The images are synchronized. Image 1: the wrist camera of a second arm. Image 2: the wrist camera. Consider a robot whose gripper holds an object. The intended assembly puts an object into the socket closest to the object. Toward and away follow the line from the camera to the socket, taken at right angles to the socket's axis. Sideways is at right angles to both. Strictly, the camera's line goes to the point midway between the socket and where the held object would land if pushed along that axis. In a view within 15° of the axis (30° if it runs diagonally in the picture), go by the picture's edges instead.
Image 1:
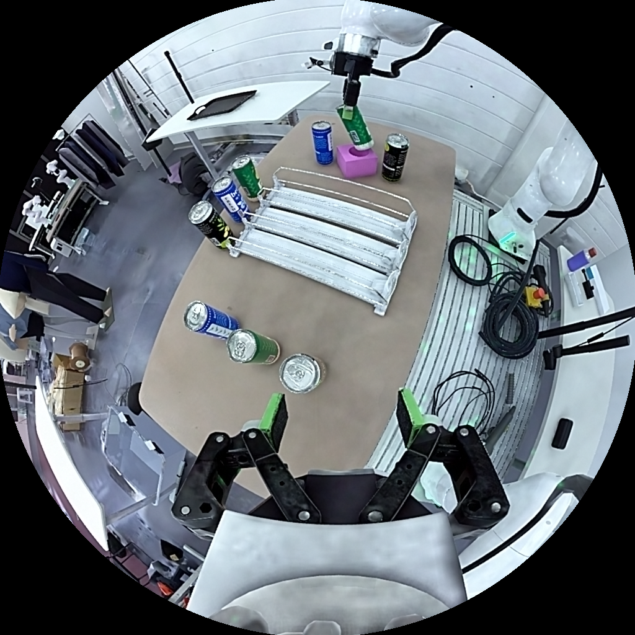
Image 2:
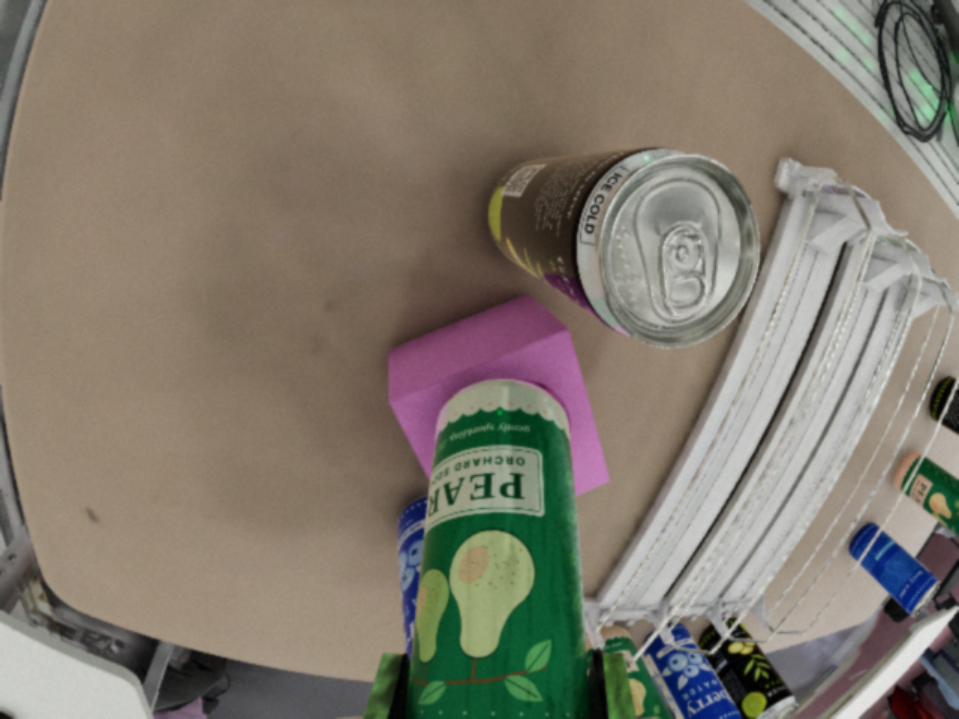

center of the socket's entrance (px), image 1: (358, 151)
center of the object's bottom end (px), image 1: (365, 146)
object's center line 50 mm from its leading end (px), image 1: (358, 131)
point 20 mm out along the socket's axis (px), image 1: (359, 145)
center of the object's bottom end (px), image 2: (502, 417)
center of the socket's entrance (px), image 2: (512, 436)
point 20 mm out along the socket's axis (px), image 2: (523, 459)
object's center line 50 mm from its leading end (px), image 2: (501, 528)
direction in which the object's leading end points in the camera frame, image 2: [0.04, -0.69, 0.72]
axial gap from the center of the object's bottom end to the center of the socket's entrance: 12.0 mm
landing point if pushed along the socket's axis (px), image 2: (496, 404)
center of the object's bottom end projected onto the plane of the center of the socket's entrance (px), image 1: (365, 150)
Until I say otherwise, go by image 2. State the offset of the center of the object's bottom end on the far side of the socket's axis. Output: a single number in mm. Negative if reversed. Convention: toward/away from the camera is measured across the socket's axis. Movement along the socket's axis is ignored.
-18.0
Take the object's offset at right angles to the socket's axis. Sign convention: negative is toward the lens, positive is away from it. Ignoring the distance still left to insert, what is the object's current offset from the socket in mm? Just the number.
-18.0
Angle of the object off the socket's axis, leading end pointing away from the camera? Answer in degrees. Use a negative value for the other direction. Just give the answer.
-17
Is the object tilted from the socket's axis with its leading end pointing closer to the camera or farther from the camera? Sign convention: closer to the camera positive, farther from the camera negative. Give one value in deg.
17
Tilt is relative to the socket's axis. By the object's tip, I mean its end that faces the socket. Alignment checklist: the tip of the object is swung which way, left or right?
right
